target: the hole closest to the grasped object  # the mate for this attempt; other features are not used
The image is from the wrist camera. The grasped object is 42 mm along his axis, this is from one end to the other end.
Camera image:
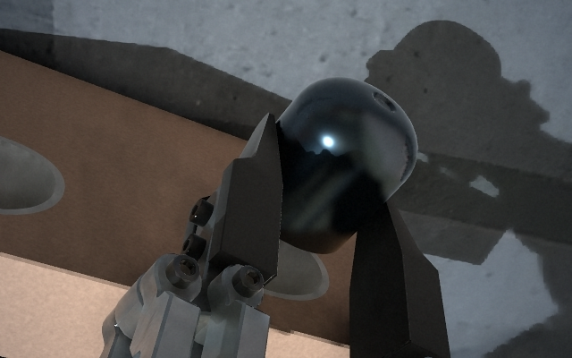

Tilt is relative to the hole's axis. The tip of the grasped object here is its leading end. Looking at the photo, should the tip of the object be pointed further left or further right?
It should be pointed further right.
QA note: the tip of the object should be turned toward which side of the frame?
Right
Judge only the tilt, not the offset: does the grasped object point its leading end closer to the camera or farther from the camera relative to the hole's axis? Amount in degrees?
7° farther
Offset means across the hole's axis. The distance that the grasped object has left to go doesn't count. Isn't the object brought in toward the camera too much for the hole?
No
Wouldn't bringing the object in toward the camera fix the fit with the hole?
Yes
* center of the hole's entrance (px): (263,254)
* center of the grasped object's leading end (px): (290,207)
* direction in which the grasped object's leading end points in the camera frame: [-0.56, 0.66, 0.51]
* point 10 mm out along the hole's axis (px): (278,227)
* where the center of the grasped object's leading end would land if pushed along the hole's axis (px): (268,247)
